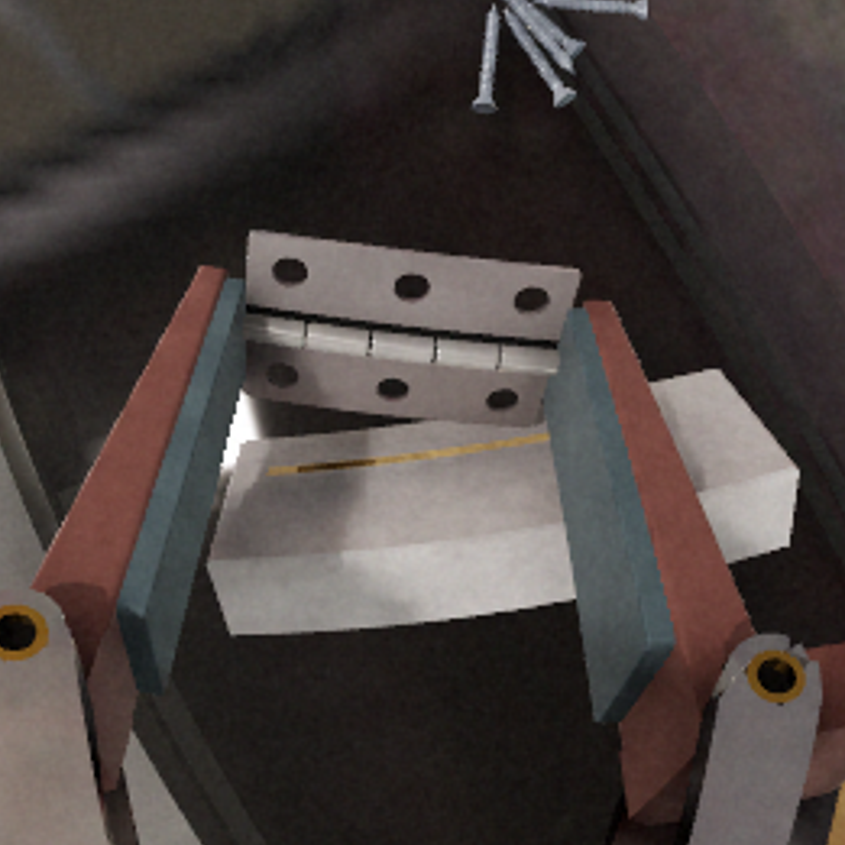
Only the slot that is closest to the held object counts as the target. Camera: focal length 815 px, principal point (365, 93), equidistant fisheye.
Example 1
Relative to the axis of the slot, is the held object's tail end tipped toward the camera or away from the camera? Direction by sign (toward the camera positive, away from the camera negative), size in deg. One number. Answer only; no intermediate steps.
15
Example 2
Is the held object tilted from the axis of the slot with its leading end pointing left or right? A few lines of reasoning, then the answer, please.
Leading end at (388, 413)
30 mm back along its center line: (415, 270)
If it were straight, that would be at (361, 248)
The difference has a component of 49.4 px right
At about 6.7 px/mm, that's 49.4 / 6.7 = 7.4 mm
Its tail end leans asin(7.4 / 30) = 14° that way, so its leading end points left
So: Left
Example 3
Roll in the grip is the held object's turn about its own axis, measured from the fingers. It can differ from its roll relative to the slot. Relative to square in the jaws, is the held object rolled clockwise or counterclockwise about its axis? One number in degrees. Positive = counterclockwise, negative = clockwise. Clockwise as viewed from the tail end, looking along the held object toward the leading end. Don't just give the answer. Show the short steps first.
Across its leading end, its midline runs from (242, 393) to (532, 426)
Square in the fingers, that would run from (242, 394) to (532, 425)
So it's rolled about 1° clockwise
So: -1
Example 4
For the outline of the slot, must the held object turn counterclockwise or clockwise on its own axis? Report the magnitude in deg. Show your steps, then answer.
Across its leading end, its midline runs from (242, 393) to (532, 426)
Matched to the slot, that would run from (241, 398) to (531, 421)
So it's rolled about 3° clockwise
So: Counterclockwise, 3°
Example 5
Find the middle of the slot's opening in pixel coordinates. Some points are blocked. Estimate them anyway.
(441, 453)
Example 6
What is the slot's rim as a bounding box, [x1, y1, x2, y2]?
[296, 426, 587, 472]
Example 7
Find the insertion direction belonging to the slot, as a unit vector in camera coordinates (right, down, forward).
[0.15, 0.98, 0.15]
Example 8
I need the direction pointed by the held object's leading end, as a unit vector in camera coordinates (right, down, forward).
[-0.11, 0.91, 0.39]
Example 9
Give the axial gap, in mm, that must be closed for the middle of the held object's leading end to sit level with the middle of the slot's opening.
8.7 mm
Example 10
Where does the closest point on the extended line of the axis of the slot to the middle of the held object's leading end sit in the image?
(436, 410)
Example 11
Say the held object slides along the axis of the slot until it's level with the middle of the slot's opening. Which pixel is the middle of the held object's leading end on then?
(395, 455)
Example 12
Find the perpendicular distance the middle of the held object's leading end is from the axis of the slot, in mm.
7.9 mm
